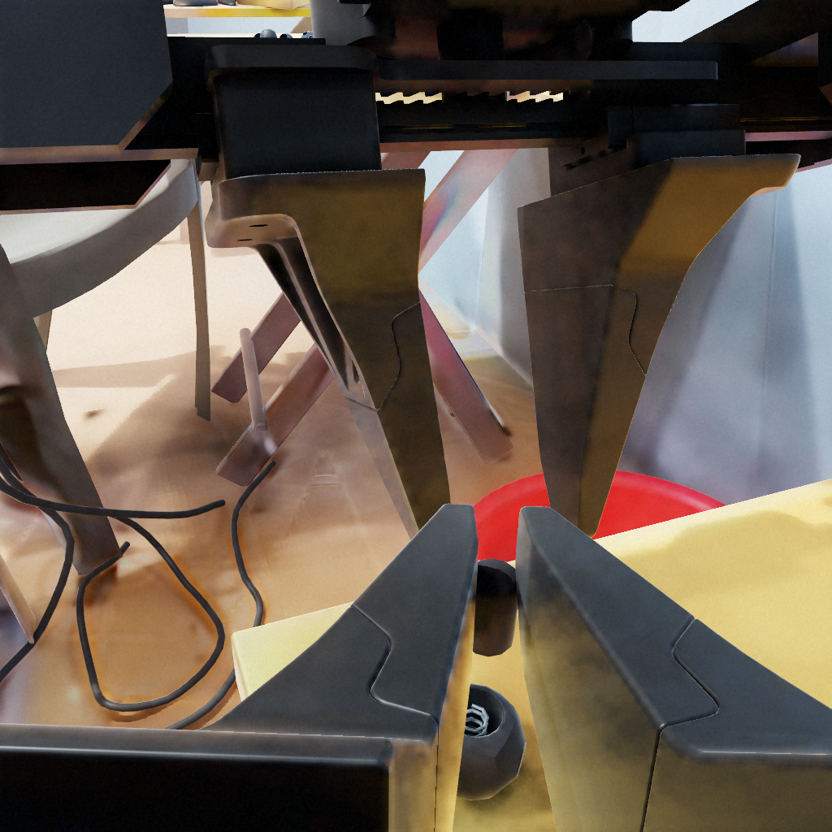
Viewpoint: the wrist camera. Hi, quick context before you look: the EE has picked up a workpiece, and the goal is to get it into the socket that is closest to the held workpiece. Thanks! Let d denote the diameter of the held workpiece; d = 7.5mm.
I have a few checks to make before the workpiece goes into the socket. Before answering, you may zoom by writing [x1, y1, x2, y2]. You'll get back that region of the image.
[360, 510, 640, 790]
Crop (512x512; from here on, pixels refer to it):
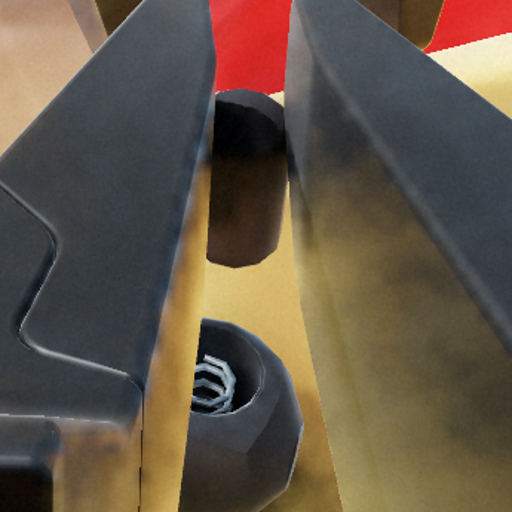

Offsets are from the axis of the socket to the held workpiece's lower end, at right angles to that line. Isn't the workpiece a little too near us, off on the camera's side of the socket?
Yes

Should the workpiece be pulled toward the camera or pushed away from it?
pushed

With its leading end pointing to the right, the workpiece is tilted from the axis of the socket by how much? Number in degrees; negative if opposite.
0

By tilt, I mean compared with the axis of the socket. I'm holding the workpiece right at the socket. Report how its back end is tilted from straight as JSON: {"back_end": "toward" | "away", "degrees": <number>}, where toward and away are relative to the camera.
{"back_end": "toward", "degrees": 4}
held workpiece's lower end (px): [232, 232]
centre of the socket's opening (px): [209, 368]
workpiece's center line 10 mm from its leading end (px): [241, 145]
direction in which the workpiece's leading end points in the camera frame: [-0.01, 0.82, 0.57]
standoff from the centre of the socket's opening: 19.6 mm
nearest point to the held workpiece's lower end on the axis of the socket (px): [225, 209]
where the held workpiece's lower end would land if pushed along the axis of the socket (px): [216, 392]
